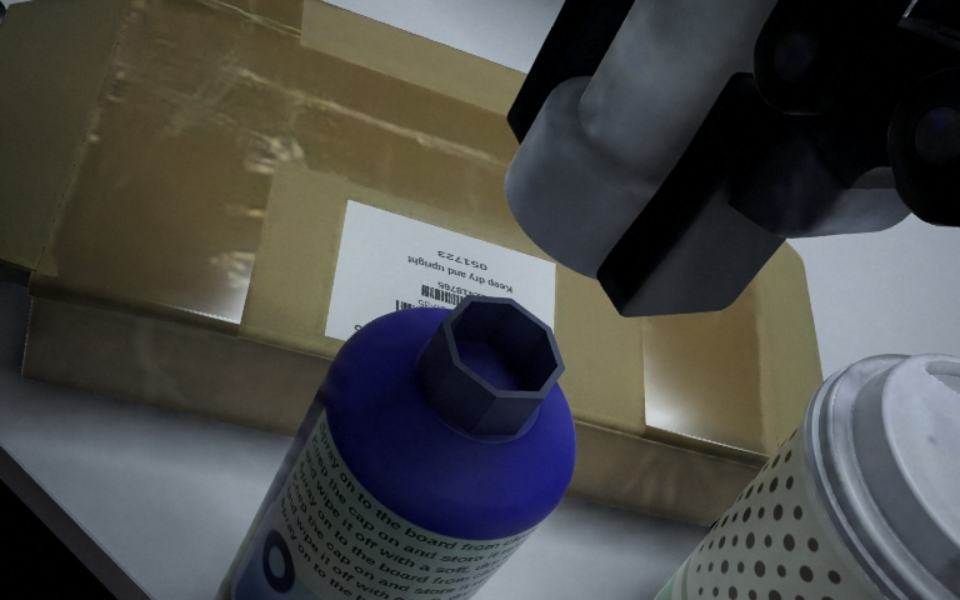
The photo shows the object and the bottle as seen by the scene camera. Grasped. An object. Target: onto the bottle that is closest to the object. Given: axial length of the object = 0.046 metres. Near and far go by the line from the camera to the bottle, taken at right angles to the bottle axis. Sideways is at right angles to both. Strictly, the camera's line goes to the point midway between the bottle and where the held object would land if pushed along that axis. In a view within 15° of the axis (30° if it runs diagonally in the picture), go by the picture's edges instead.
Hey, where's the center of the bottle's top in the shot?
(504, 345)
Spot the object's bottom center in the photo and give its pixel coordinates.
(593, 213)
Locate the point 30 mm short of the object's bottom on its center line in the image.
(693, 50)
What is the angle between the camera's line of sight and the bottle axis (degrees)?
46°
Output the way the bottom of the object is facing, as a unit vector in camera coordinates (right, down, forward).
[-0.34, 0.63, 0.69]
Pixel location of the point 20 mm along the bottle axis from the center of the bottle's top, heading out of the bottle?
(555, 271)
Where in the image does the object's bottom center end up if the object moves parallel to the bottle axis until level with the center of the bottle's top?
(498, 353)
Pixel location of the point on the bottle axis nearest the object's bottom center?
(599, 205)
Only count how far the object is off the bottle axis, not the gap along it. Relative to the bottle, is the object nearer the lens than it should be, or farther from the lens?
Nearer
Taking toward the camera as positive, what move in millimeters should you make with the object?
-3 mm
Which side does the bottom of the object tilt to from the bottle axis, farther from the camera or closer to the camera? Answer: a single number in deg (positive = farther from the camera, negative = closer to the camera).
1
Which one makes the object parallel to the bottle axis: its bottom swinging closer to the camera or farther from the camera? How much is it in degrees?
Closer, 1°
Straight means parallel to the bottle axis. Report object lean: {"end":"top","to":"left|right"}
{"end":"top","to":"left"}
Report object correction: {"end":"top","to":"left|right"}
{"end":"top","to":"right"}
